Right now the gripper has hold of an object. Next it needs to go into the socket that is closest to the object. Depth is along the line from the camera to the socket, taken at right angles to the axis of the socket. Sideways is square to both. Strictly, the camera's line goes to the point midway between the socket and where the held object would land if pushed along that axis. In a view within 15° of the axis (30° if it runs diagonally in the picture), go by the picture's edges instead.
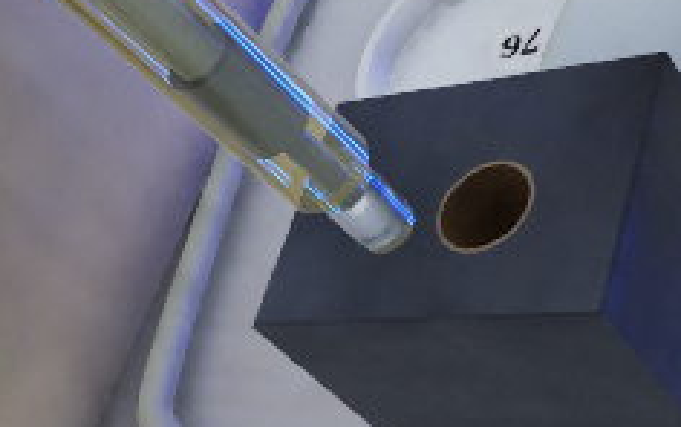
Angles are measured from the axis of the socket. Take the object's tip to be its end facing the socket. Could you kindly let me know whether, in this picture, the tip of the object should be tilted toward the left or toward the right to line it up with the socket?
The tip should be tilted toward the left.
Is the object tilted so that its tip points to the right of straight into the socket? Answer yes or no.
yes
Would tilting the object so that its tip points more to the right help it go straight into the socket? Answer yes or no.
no
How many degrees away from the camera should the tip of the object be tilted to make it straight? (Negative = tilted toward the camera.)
-1.8°
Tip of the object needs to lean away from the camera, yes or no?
No
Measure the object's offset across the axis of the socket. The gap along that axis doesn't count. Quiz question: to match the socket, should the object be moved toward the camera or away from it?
Away from it
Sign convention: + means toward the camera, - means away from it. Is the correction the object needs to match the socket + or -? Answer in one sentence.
The correction is -.
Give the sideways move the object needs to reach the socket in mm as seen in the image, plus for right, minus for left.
+9 mm
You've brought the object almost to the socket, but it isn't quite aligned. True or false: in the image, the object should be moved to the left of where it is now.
False
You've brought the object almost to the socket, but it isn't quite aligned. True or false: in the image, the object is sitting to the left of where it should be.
True
